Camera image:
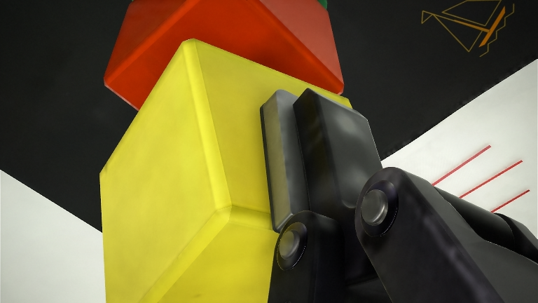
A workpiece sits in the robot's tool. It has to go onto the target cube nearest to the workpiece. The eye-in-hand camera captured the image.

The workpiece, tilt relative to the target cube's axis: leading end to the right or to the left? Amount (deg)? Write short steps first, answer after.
Leading end at (223, 134)
30 mm back along its center line: (246, 227)
If it were straight, that would be at (219, 217)
The difference has a component of 28.7 px to the right
At about 4.42 px/mm, that's 28.7 / 4.42 = 6.5 mm
Its back end leans asin(6.5 / 30) = 13° that way, so its leading end points to the left
Final answer: 13 deg left
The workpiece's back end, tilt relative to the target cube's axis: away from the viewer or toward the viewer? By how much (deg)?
8 deg away
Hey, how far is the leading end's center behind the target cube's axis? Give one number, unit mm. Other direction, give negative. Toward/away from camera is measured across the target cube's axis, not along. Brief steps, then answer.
Leading end at (223, 134), target cube at (224, 89)
Gap along the axis ≈ 17.8 mm
Pushed straight on, it lands at (226, 95)
Its miss has a component of 6.5 px away from the viewer
Scale that way ≈ 2.94 px/mm
Offset = 6.5 / 2.94 = 2.2 mm
Final answer: 2.2
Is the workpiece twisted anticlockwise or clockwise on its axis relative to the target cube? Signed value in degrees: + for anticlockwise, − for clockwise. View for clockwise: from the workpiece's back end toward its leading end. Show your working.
Across its leading end, its midline runs from (137, 109) to (296, 155)
Matched to the target cube, that would run from (151, 92) to (282, 168)
So it's rolled about 15° anticlockwise
Final answer: 15
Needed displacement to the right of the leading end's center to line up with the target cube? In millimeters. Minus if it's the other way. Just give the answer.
-0.4
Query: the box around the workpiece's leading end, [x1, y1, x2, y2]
[97, 32, 350, 206]
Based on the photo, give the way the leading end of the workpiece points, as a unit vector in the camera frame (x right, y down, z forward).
[-0.22, -0.73, 0.65]
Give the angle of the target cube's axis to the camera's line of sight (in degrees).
34
